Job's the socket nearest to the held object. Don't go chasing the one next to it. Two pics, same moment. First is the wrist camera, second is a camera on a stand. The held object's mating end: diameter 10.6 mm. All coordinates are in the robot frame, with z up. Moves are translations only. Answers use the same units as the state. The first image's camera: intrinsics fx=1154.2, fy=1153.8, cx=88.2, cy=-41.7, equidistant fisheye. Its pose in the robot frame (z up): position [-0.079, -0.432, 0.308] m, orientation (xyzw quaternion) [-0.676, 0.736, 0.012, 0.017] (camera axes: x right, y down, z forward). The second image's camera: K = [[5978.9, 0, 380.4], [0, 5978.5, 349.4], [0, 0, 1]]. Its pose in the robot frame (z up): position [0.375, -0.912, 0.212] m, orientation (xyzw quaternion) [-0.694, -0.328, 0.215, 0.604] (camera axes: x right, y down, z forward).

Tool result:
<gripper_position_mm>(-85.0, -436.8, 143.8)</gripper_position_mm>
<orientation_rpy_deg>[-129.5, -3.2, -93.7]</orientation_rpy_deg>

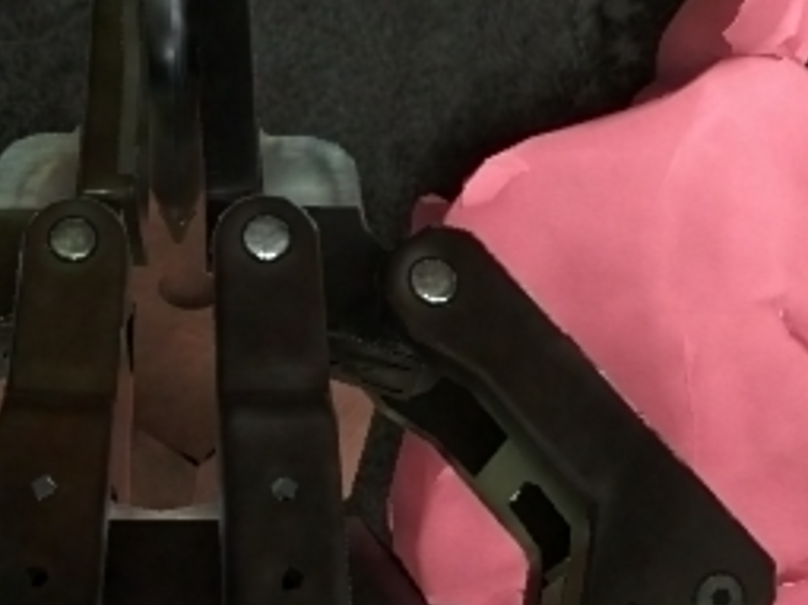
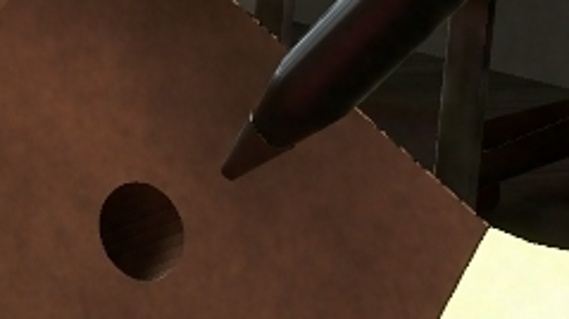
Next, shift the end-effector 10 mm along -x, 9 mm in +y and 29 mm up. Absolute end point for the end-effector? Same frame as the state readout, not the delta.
(-95.0, -427.8, 172.8)
